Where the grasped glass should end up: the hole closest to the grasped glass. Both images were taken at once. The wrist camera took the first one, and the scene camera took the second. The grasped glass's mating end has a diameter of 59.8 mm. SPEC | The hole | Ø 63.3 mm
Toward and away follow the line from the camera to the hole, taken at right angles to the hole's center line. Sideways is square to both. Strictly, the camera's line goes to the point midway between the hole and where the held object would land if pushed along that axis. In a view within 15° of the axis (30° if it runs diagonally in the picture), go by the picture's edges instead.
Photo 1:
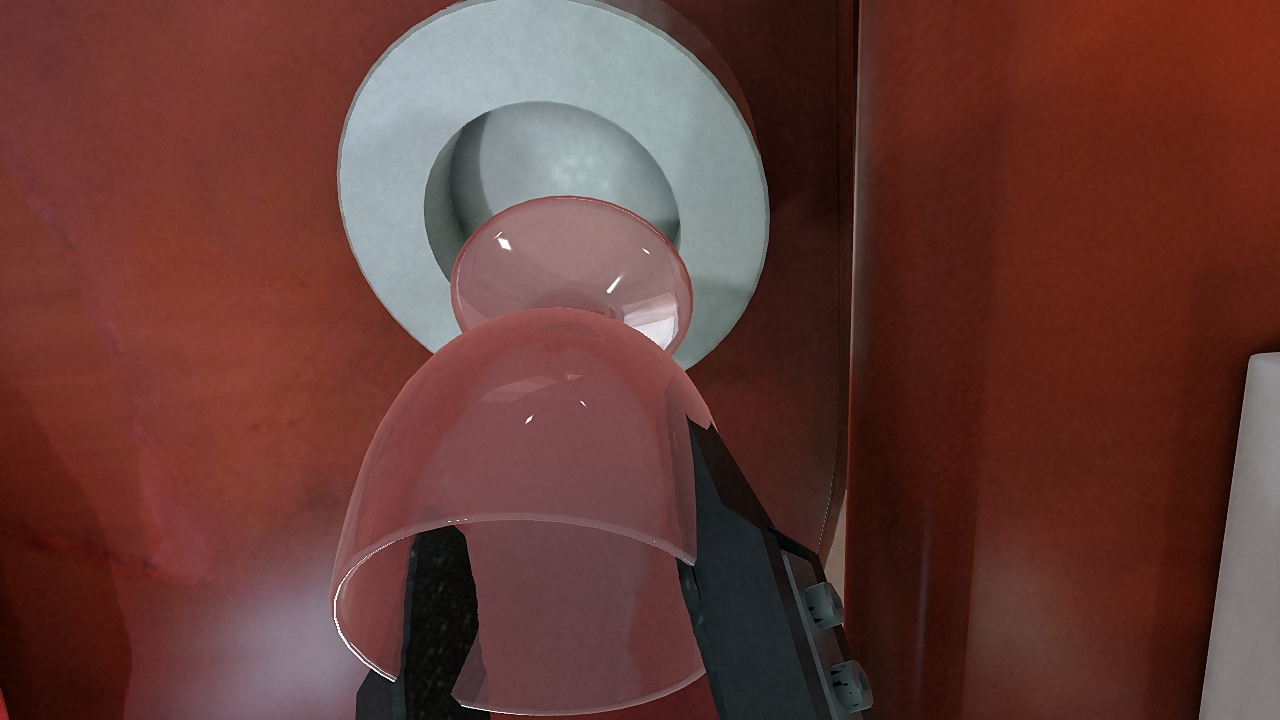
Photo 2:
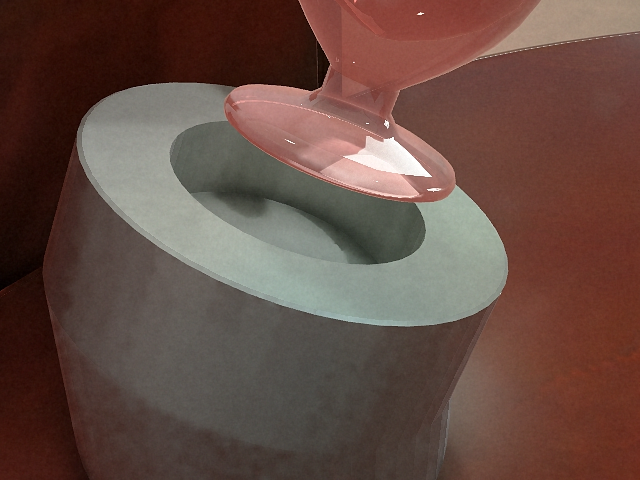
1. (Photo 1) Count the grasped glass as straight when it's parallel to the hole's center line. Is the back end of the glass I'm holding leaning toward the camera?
No.
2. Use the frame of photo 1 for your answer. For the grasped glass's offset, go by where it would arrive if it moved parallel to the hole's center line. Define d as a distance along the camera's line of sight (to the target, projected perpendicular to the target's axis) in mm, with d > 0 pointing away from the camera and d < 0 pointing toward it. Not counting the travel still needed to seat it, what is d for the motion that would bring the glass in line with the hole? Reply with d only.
-12.3
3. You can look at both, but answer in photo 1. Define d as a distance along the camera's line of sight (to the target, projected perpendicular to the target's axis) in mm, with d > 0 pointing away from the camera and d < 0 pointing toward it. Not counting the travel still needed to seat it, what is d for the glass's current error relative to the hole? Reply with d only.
12.3
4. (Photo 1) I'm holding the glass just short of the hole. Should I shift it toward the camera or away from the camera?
I should shift it toward the camera.
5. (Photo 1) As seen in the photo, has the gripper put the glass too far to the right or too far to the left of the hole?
It has put it too far to the right.
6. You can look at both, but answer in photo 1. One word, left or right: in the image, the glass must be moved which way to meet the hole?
left
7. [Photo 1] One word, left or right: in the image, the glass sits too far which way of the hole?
right
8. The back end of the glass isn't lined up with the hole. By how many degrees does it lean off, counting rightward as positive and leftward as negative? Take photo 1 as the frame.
+6°
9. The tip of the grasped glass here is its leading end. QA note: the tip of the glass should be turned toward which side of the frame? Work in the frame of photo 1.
Right
